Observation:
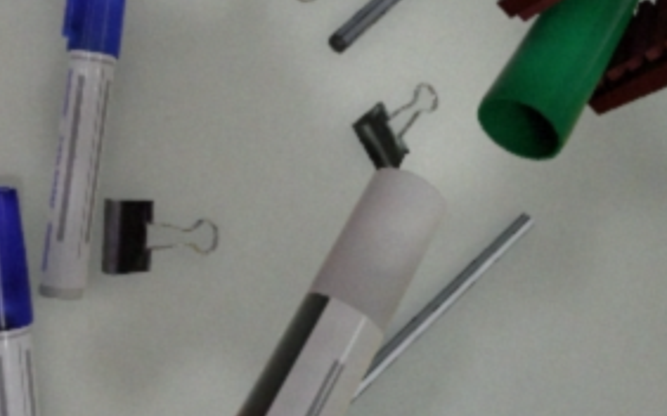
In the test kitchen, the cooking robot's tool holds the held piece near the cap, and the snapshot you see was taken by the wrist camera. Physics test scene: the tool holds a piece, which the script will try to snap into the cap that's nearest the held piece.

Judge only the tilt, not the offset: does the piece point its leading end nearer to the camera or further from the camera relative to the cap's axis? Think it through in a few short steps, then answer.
If it were straight, the piece would be seen about 63° from end-on
It's seen about 65° from end-on
Its back end leans 65 - 63 = 2° further from the camera, so its leading end points nearer to the camera
Answer: nearer
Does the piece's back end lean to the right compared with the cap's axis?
yes
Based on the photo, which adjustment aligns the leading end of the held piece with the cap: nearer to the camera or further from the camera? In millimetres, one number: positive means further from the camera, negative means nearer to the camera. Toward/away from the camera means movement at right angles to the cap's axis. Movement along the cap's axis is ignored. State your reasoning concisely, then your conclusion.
Leading end at [411, 190], cap at [519, 129]
Gap along the axis ≈ 21.2 mm
Pushed straight in, it lands at [470, 98]
Its miss has a component of 1.8 px nearer to the camera
Scale that way ≈ 3.33 px/mm
Offset = 1.8 / 3.33 = 0.5 mm
Answer: +0.5
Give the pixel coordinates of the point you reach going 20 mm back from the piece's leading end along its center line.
[354, 294]
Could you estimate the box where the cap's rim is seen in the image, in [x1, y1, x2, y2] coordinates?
[481, 99, 558, 157]
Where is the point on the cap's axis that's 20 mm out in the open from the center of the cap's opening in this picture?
[466, 218]
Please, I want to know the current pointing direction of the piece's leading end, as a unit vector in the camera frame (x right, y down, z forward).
[0.46, -0.79, 0.40]
